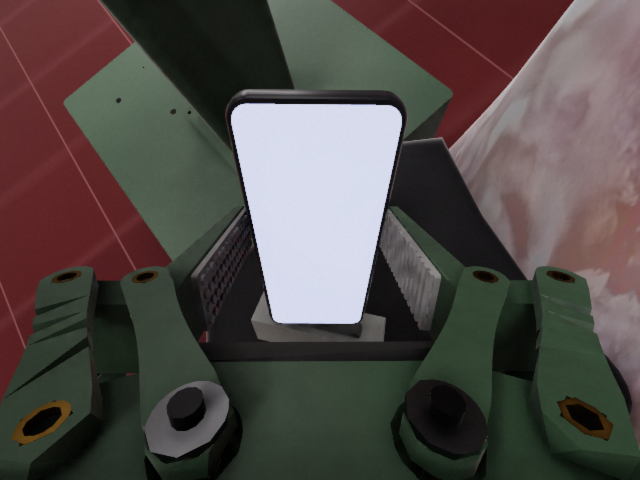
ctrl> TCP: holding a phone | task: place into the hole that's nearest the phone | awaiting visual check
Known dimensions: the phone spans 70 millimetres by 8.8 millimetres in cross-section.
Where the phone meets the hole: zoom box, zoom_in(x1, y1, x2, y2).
zoom_in(60, 60, 440, 440)
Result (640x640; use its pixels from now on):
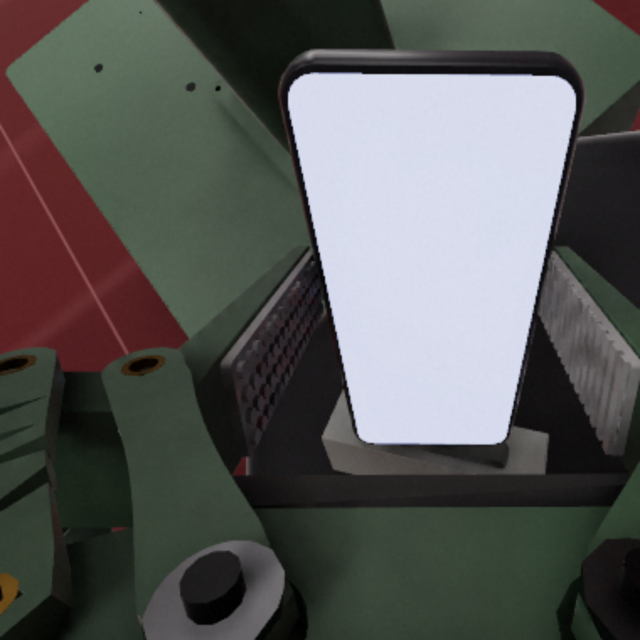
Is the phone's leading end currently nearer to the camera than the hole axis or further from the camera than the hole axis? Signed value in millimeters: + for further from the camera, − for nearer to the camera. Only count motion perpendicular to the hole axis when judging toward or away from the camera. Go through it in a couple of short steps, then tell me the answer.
Leading end at (432, 438), hole at (431, 438)
Gap along the axis ≈ 8.3 mm
Pushed straight in, it lands at (432, 446)
Its miss has a component of 8.0 px nearer to the camera
Scale that way ≈ 1.96 px/mm
Offset = 8.0 / 1.96 = 4.1 mm
Answer: -4.1
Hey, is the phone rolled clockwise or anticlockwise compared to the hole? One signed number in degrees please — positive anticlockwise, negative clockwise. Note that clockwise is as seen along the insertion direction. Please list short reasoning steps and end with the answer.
Across its leading end, its midline runs from (366, 437) to (498, 439)
Matched to the hole, that would run from (370, 424) to (497, 453)
So it's rolled about 13° anticlockwise
Answer: 13
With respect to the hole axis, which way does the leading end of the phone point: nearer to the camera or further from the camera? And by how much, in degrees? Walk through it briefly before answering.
If it were straight, the phone would be seen about 27° from end-on
It's seen about 30° from end-on
Its rear end leans 30 - 27 = 3° further from the camera, so its leading end points nearer to the camera
Answer: nearer, 3 degrees
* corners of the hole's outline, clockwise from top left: (362, 409), (510, 443), (506, 470), (352, 434)
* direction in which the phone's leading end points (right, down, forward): [-0.01, 0.72, 0.70]
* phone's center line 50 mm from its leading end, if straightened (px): (431, 377)
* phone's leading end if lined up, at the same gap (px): (430, 430)
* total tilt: 3 degrees
